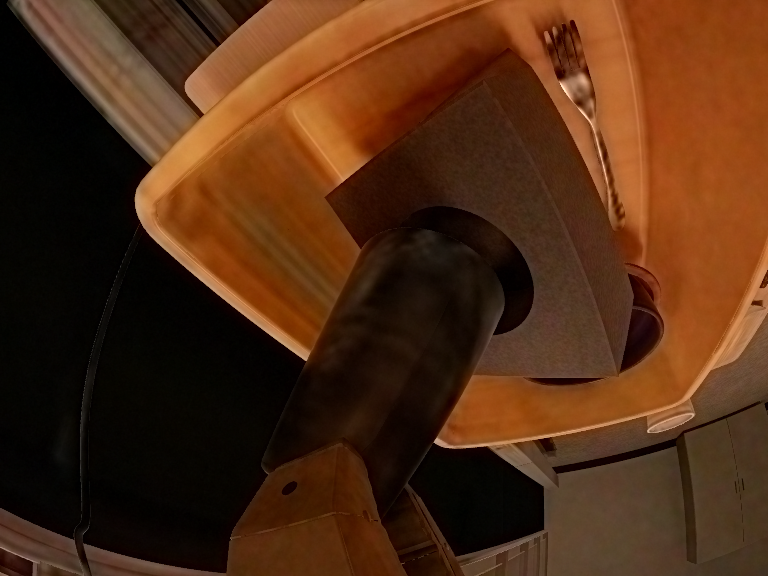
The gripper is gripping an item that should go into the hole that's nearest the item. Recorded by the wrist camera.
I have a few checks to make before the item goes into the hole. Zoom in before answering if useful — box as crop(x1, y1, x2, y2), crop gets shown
crop(250, 80, 660, 490)
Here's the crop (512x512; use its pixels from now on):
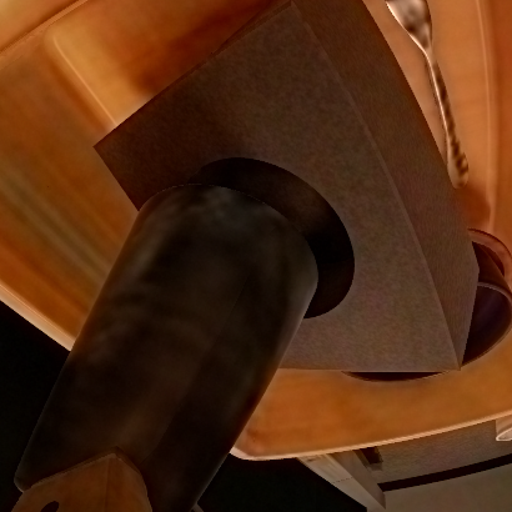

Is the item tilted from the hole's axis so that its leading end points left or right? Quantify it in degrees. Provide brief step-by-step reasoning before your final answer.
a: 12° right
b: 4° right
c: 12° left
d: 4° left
Leading end at (222,260)
50 mm back along its center line: (169,369)
If it were straight, that would be at (141,351)
The difference has a component of 32.9 px right
At about 3.04 px/mm, that's 32.9 / 3.04 = 10.8 mm
Its back end leans asin(10.8 / 50) = 12° that way, so its leading end points left
Answer: c

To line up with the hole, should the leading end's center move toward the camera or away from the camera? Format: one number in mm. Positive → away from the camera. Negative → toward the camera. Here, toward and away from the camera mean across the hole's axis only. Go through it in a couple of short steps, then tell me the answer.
Leading end at (222,260), hole at (259,246)
Gap along the axis ≈ 10.4 mm
Pushed straight in, it lands at (235,245)
Its miss has a component of 14.7 px away from the camera
Scale that way ≈ 1.66 px/mm
Offset = 14.7 / 1.66 = 8.9 mm
Answer: -8.9

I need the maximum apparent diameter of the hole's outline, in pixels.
195 px

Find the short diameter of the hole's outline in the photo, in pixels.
135 px

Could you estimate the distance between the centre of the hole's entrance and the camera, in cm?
16.5 cm

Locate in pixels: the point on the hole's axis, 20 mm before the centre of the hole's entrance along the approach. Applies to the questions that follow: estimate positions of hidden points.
(233,278)

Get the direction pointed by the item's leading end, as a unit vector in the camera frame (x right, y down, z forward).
[0.42, -0.71, 0.56]

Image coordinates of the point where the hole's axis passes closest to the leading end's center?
(246,262)
